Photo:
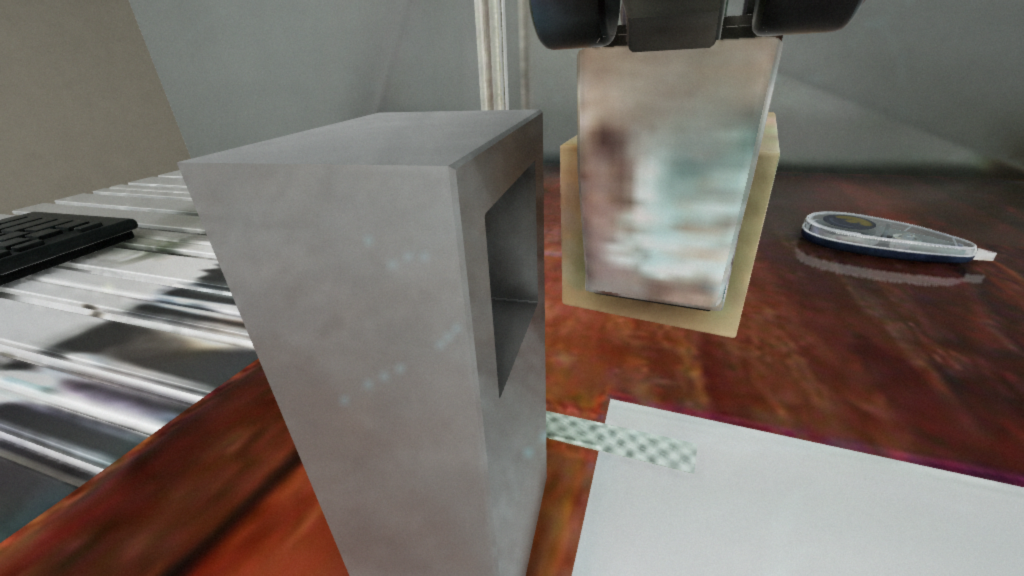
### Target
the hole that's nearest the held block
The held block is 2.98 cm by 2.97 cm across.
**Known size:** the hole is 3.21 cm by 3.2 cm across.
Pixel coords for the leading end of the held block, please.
[587, 204]
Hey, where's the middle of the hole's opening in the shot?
[518, 270]
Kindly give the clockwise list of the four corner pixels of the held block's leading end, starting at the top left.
[558, 144], [610, 112], [605, 242], [561, 305]
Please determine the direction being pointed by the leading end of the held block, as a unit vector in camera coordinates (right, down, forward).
[-0.89, -0.17, 0.42]
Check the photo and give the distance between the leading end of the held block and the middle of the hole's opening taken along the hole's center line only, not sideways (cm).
1.01
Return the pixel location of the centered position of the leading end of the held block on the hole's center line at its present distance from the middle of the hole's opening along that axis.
[575, 275]
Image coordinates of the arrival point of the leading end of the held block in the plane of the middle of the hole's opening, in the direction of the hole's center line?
[537, 202]
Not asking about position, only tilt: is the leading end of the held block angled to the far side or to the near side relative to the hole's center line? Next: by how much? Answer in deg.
11.5 degrees to the far side
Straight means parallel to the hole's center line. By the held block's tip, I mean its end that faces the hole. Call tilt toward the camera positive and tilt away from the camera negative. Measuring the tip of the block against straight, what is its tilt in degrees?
-11.5°
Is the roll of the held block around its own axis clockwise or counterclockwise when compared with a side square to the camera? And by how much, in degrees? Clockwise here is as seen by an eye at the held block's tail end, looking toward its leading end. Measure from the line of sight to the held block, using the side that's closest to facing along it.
20.8 degrees counterclockwise
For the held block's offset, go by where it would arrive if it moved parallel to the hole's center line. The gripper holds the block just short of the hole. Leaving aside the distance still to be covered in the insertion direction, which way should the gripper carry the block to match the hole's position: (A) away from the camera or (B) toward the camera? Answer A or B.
B
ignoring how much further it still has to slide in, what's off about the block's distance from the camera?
it's too far
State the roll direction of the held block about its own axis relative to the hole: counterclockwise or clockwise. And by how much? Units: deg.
2.3 degrees counterclockwise
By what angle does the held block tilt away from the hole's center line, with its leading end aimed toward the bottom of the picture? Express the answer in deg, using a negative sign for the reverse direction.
-4.0
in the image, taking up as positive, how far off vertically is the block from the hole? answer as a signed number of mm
+13.1 mm
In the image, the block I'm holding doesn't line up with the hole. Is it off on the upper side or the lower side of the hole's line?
upper
